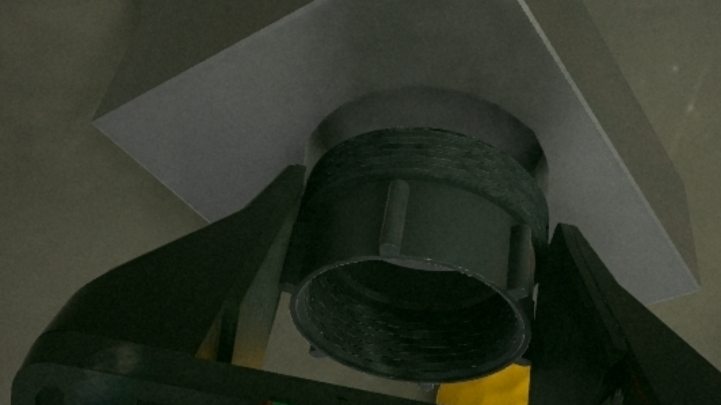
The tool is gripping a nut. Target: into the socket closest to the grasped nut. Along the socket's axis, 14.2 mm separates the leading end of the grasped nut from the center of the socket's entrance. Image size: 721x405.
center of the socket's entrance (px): (425, 181)
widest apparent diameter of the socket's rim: 247 px
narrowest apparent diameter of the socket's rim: 173 px
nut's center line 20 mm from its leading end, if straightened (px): (418, 277)
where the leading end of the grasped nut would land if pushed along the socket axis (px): (430, 166)
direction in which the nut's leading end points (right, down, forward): [0.12, -0.80, 0.59]

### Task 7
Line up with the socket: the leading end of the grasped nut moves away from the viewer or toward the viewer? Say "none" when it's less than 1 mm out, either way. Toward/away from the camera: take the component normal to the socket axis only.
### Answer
away

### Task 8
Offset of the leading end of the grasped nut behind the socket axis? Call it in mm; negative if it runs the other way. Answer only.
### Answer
-5.4

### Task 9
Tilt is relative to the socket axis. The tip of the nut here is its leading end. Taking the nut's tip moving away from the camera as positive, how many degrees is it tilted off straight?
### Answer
-3°

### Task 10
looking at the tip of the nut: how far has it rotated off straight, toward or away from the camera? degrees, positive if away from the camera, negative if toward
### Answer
-3°
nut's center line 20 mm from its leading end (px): (415, 280)
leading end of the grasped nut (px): (425, 209)
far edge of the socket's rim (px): (417, 259)
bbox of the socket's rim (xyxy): [303, 83, 549, 260]
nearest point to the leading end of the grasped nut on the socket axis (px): (421, 224)
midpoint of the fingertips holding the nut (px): (416, 256)
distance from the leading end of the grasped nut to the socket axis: 5.4 mm
